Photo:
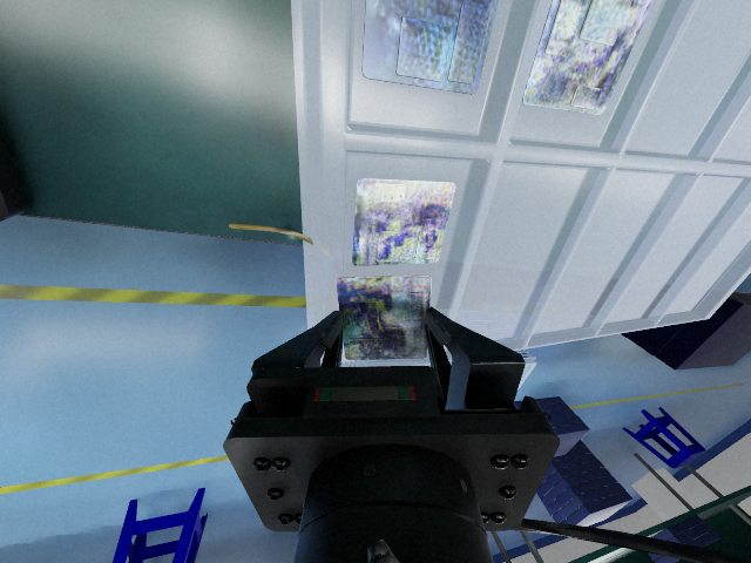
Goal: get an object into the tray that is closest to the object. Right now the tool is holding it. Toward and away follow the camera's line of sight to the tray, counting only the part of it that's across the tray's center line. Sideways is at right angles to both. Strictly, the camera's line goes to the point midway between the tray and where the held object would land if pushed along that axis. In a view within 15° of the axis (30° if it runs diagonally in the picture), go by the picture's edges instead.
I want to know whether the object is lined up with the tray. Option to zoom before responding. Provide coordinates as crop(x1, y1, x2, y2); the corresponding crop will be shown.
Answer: crop(240, 100, 650, 510)
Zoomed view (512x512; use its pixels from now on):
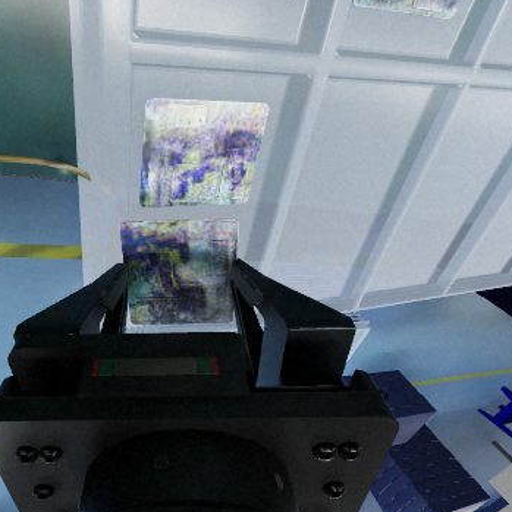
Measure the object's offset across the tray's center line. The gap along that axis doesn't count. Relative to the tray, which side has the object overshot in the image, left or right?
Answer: Left
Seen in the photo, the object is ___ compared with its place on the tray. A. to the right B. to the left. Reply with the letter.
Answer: B
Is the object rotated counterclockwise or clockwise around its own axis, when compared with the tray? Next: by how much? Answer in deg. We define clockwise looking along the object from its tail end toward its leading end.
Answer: 7° counterclockwise
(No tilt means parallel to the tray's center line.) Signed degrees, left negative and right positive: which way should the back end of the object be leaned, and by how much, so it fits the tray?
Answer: +13°
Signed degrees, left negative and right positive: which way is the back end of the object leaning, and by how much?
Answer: -13°
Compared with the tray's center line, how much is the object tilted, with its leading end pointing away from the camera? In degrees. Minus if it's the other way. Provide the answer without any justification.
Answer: 11
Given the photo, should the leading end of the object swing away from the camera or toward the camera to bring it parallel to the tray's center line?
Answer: toward
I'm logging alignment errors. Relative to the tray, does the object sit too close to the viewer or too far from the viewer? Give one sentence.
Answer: It sits too far from the viewer.
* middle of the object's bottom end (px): (180, 275)
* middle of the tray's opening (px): (203, 233)
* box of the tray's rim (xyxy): [122, 60, 315, 347]
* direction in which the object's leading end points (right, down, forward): [0.02, -0.47, 0.88]
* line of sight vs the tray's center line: 39°
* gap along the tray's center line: 18 mm
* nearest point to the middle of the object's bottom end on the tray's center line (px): (215, 250)
